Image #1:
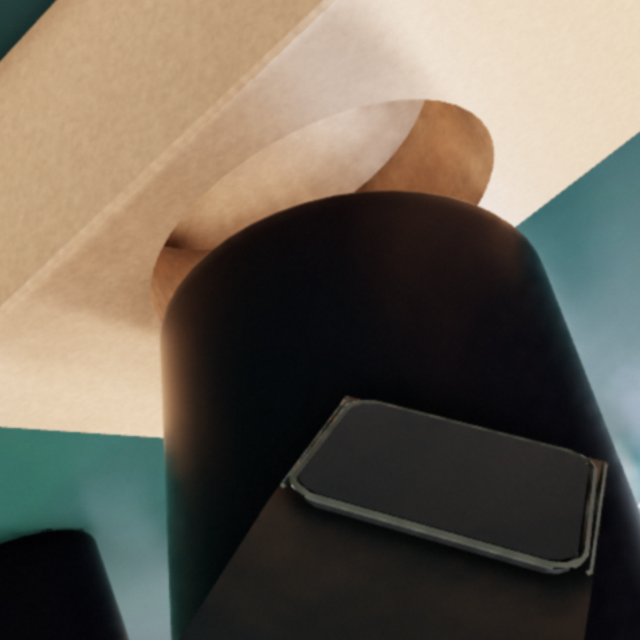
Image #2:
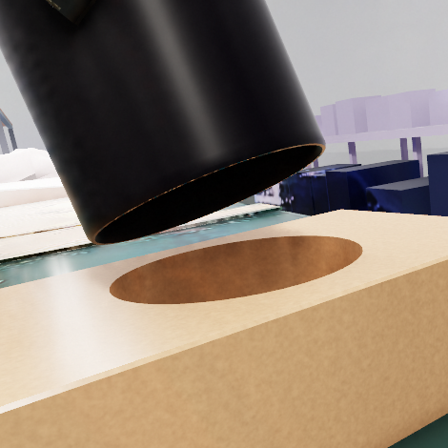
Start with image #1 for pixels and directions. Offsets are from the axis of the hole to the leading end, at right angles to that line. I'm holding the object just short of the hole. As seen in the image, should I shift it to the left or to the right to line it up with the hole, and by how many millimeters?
To the right, 3 mm

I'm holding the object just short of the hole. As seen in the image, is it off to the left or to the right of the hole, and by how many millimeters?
To the left, 3 mm

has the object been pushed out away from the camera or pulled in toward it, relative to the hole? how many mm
pulled in toward the camera, 1 mm

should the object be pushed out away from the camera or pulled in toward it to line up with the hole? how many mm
pushed out away from the camera, 1 mm

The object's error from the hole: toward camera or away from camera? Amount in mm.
Toward camera, 1 mm.

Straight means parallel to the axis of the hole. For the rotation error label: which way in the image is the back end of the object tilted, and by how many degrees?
Left, 13°

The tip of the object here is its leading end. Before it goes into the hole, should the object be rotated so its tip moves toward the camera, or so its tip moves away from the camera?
It should be rotated so its tip moves toward the camera.

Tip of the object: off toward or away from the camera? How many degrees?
Away, 14°
